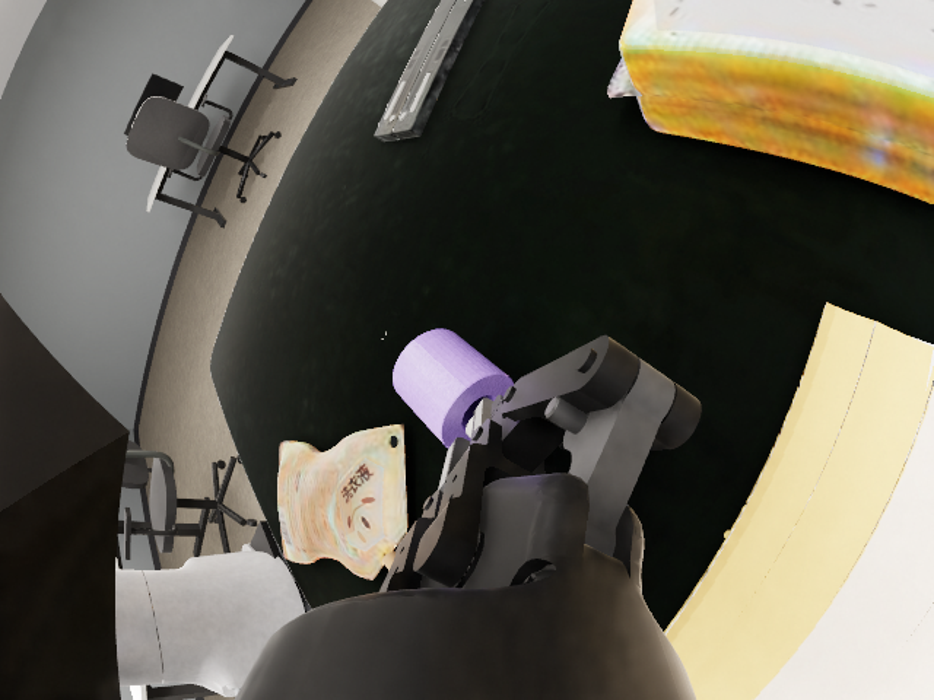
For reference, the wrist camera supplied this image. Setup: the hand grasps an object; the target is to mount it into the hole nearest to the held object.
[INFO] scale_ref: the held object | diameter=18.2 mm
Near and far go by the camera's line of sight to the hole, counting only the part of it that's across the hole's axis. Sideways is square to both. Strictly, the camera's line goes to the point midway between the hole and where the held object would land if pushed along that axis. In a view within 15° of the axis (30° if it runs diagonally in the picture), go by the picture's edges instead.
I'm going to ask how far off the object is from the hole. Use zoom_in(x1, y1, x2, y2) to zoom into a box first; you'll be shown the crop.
zoom_in(390, 360, 540, 510)
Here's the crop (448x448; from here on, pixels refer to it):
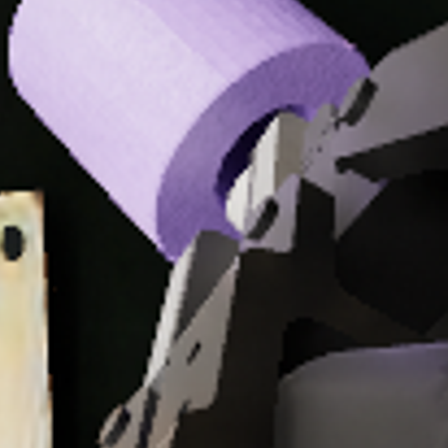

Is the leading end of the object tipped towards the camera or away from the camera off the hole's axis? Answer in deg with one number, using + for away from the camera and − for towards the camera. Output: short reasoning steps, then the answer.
If it were straight, the object would be seen about 58° from end-on
It's seen about 64° from end-on
Its back end leans 64 - 58 = 6° away from the camera, so its leading end points towards the camera
So: -6

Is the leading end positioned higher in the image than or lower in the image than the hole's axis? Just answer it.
lower

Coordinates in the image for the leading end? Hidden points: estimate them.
(264, 181)

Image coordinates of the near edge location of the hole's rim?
(241, 133)

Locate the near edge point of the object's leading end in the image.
(247, 165)

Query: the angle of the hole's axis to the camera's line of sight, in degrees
57

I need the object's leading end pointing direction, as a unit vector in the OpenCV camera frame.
[-0.62, -0.56, 0.55]

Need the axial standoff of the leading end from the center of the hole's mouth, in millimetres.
3.1

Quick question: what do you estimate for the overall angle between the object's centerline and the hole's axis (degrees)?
7
